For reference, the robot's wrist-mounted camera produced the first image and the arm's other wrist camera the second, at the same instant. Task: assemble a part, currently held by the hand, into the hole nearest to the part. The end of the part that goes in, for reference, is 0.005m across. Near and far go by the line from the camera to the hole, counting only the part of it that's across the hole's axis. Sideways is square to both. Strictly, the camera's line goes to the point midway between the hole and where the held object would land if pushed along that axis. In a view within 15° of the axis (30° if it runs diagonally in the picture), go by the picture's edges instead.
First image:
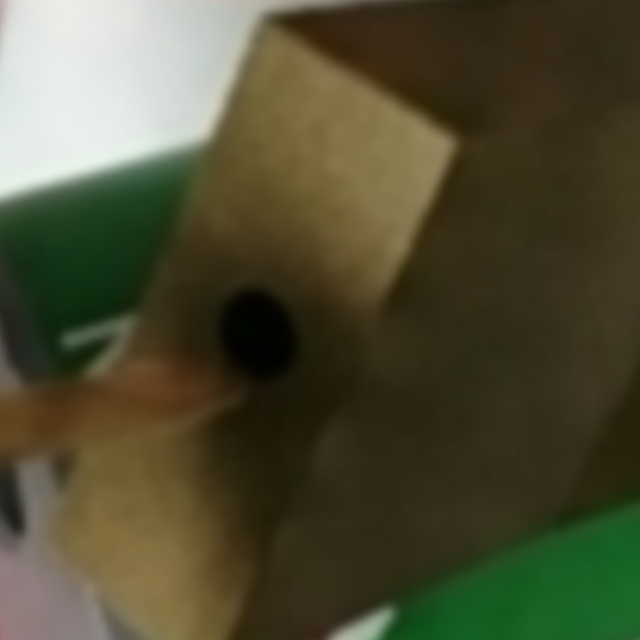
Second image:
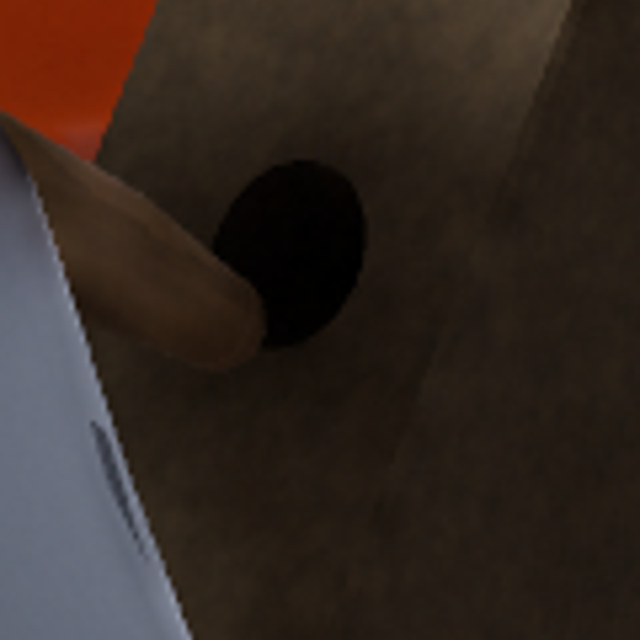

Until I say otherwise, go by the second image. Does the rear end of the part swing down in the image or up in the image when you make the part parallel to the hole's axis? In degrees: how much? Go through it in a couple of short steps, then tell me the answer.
Leading end at [244, 337]
10 mm back along its center line: [79, 240]
If it were straight, that would be at [70, 262]
The difference has a component of 23.8 px up in the image
At about 29.0 px/mm, that's 23.8 / 29.0 = 0.8 mm
Its rear end leans asin(0.8 / 10) = 5° that way, so its leading end points down in the image
Answer: Down, 5 degrees
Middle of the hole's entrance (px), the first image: [257, 334]
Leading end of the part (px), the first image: [238, 379]
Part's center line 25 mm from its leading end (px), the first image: [33, 421]
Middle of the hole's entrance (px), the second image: [286, 254]
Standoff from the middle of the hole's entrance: 1.5 mm
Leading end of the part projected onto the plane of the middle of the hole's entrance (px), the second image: [269, 348]
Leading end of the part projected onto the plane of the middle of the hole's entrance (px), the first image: [250, 376]

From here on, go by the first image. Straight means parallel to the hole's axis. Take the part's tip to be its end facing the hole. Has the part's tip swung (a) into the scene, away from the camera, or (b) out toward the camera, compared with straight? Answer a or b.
a
